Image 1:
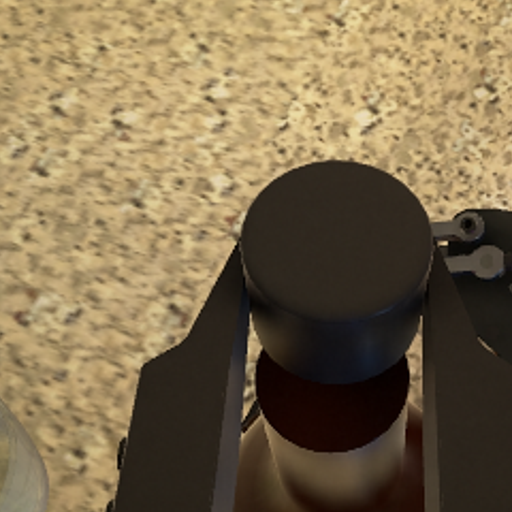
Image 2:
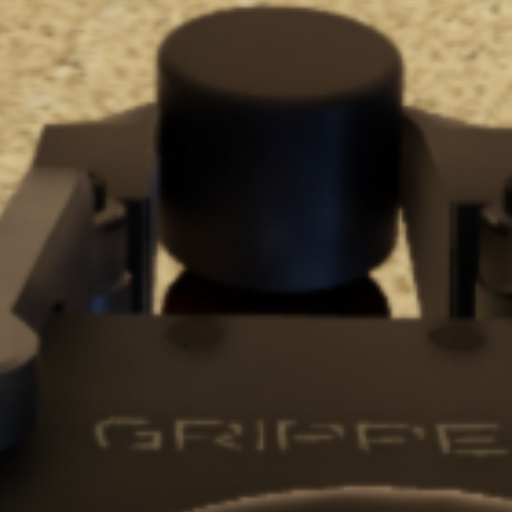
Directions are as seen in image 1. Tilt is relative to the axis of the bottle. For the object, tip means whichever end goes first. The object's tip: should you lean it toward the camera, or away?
away
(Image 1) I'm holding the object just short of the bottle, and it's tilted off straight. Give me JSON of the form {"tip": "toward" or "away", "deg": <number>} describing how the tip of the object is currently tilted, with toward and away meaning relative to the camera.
{"tip": "toward", "deg": 5}
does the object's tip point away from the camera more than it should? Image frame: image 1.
no
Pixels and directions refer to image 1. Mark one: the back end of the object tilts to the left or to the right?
right
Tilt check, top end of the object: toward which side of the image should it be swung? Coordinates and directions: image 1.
Left
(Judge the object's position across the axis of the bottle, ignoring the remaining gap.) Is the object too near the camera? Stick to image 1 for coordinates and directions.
No
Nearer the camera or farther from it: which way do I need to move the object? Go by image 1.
Nearer the camera.
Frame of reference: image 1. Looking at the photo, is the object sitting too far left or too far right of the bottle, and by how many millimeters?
Too far right, 1.8 mm
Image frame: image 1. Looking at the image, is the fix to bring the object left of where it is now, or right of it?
The fix is to bring it left.
